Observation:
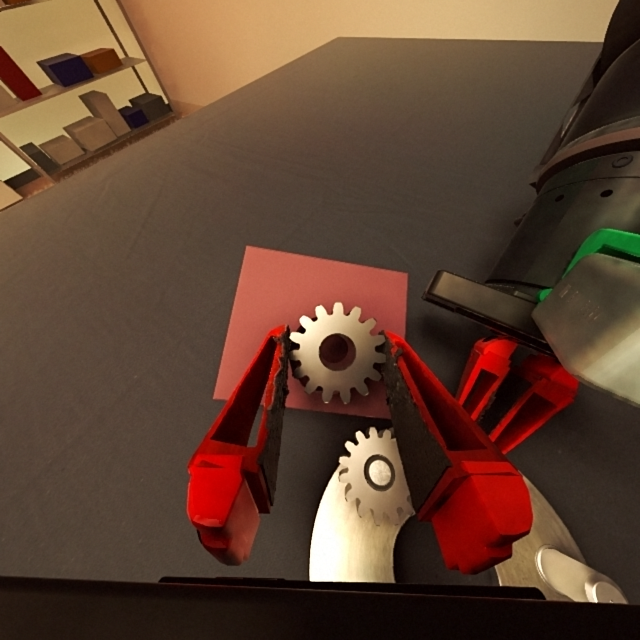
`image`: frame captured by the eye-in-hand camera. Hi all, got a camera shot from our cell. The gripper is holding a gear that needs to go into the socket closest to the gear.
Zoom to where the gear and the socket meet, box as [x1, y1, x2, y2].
[270, 270, 440, 440]
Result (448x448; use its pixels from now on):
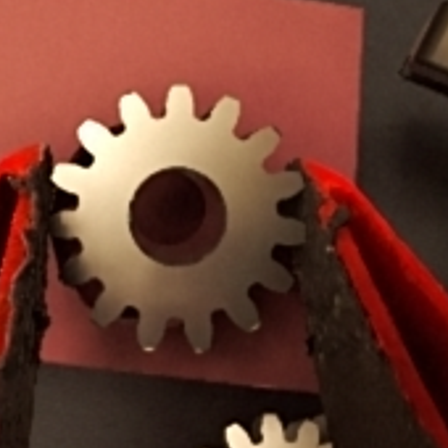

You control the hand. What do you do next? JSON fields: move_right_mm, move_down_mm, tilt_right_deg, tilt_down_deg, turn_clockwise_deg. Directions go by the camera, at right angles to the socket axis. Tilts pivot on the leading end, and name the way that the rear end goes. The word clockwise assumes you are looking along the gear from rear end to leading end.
{"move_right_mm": -2.3, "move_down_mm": 2.3, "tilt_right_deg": 7, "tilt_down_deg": -7, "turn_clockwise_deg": 0}
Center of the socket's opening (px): (151, 220)
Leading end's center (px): (168, 207)
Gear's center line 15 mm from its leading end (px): (173, 212)
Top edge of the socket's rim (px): (151, 119)

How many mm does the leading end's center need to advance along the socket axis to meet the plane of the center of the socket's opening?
Hard to tell from nearly end-on: roughly 5 to 18 mm. A look from the side would settle it.
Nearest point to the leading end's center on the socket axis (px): (157, 218)
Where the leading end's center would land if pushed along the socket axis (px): (162, 210)
